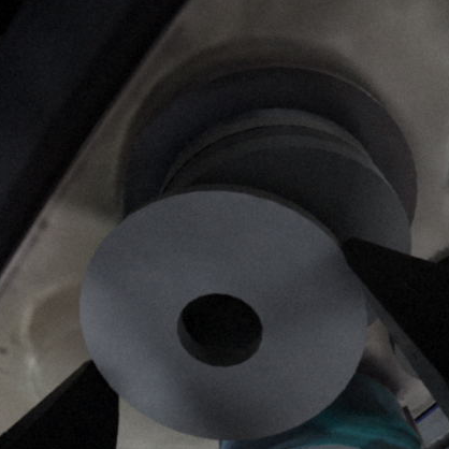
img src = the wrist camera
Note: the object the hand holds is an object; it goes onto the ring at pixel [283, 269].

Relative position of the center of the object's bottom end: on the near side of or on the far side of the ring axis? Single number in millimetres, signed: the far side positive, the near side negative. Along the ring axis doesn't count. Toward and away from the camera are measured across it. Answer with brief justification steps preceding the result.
Leading end at (222, 318), ring at (283, 269)
Gap along the axis ≈ 10.3 mm
Pushed straight on, it lands at (221, 294)
Its miss has a component of 16.6 px to the far side
Scale that way ≈ 2.79 px/mm
Offset = 16.6 / 2.79 = 5.9 mm
So: 5.9
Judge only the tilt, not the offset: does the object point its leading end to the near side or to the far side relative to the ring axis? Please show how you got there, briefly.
If it were straight, the object would be seen about 42° from end-on
It's seen about 28° from end-on
Its tail end leans 42 - 28 = 14° to the near side, so its leading end points to the far side
So: Far side
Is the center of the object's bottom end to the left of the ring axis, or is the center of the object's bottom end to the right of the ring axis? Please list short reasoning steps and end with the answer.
Leading end at (222, 318), ring at (283, 269)
Gap along the axis ≈ 10.3 mm
Pushed straight on, it lands at (221, 294)
Its miss has a component of 64.3 px left
Scale that way ≈ 3.6 px/mm
Offset = 64.3 / 3.6 = 17.9 mm
So: Left
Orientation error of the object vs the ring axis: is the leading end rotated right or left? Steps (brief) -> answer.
Leading end at (222, 318)
10 mm back along its center line: (218, 336)
If it were straight, that would be at (223, 343)
The difference has a component of 4.0 px left
At about 4.02 px/mm, that's 4.0 / 4.02 = 1.0 mm
Its tail end leans asin(1.0 / 10) = 6° that way, so its leading end points right
So: Right
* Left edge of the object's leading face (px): (92, 321)
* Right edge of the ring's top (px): (412, 249)
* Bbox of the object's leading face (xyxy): [89, 183, 362, 424]
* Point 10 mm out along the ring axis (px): (288, 292)
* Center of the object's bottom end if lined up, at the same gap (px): (288, 292)
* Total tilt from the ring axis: 16 degrees
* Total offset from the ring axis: 18.8 mm
